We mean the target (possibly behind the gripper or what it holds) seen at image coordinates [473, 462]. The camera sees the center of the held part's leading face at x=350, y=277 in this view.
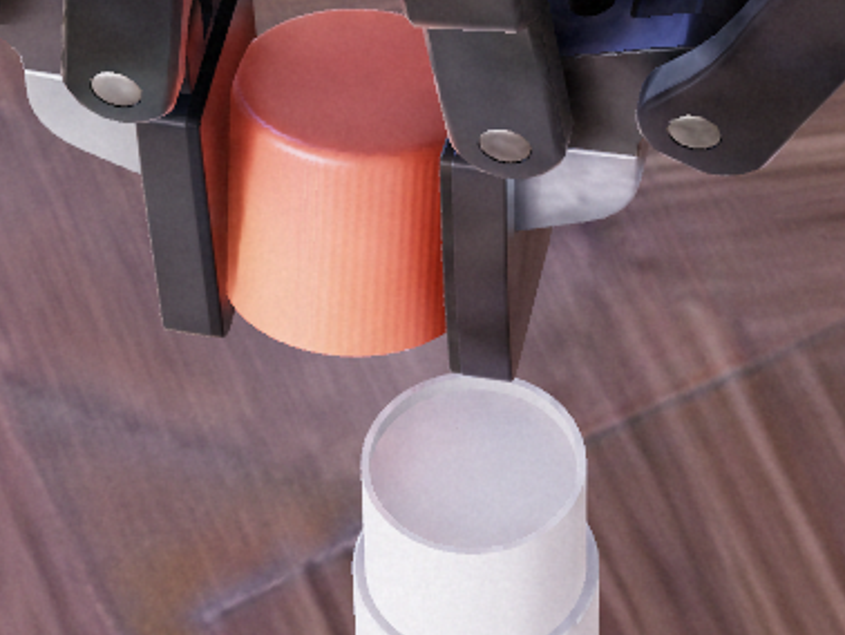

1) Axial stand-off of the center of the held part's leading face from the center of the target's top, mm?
16.0 mm

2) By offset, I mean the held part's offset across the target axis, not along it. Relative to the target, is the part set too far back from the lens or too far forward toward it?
Too far back from the lens, 12.8 mm.

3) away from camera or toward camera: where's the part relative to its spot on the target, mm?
away from camera, 12.8 mm

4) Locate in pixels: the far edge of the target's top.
x=469, y=370

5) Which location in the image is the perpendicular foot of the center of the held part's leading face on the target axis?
x=471, y=371

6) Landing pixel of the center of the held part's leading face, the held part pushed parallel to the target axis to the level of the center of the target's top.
x=355, y=369

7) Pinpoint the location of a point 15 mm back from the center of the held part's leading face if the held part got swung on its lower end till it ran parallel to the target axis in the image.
x=346, y=188

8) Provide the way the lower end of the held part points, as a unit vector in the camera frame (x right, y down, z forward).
[-0.02, 0.75, 0.66]

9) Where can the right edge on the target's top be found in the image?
x=587, y=457

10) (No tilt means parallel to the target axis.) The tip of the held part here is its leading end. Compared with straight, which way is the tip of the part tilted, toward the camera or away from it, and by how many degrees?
Toward the camera, 15°

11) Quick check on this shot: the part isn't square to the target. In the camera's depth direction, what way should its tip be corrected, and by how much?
Away from the camera, 15°

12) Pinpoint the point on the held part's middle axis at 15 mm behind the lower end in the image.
x=356, y=162

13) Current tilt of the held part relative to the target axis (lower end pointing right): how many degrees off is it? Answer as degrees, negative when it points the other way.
-4

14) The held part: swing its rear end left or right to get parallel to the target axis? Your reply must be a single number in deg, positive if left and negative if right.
4

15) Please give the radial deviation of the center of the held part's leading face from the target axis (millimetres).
17.6
